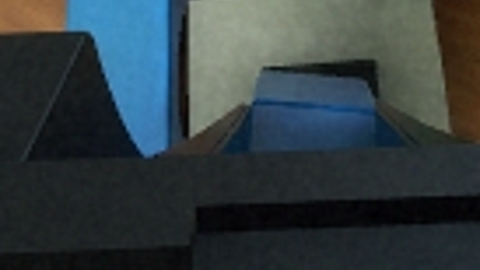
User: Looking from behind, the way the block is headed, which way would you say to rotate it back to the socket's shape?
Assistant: Counterclockwise.
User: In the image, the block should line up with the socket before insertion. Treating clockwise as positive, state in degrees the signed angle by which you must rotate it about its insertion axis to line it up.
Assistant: -9°
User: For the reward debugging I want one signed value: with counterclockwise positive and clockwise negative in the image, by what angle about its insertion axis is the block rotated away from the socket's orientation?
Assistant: -9°
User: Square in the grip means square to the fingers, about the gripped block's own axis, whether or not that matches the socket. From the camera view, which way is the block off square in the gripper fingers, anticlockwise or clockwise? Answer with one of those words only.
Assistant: clockwise
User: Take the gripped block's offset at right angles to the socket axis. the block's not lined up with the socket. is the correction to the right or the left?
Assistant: to the right
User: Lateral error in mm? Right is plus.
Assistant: -3.9 mm
